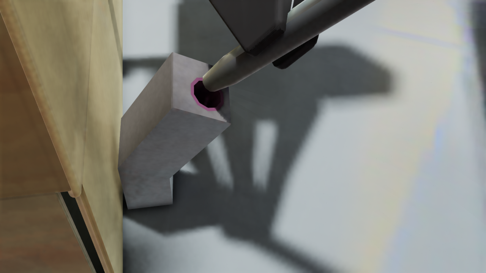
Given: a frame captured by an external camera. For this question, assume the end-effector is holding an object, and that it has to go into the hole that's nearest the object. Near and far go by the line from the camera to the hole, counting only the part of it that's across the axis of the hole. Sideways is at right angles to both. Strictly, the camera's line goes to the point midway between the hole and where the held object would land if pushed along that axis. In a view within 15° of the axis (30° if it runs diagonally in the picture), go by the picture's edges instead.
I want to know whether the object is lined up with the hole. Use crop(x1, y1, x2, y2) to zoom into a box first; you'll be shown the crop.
crop(160, 0, 280, 120)
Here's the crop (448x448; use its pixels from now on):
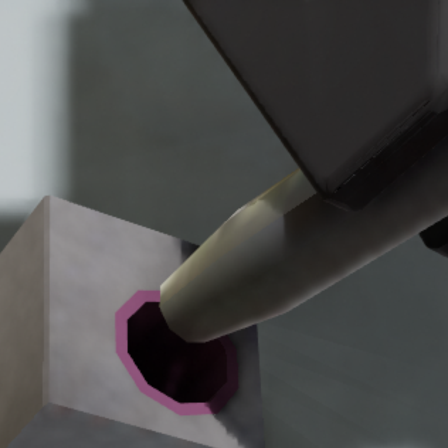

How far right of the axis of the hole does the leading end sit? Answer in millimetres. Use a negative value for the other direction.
-1.9

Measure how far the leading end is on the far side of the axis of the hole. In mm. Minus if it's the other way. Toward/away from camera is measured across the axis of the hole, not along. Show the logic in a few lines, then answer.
Leading end at (189, 308), hole at (177, 351)
Gap along the axis ≈ 2.6 mm
Pushed straight in, it lands at (174, 323)
Its miss has a component of 18.0 px away from the camera
Scale that way ≈ 7.99 px/mm
Offset = 18.0 / 7.99 = 2.3 mm
Answer: 2.3

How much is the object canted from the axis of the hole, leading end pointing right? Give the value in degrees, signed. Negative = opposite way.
-9

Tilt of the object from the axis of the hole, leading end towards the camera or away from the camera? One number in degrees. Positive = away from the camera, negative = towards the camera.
5

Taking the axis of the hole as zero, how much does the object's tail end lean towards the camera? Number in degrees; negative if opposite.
5
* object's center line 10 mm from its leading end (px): (256, 264)
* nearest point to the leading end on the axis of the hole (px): (192, 336)
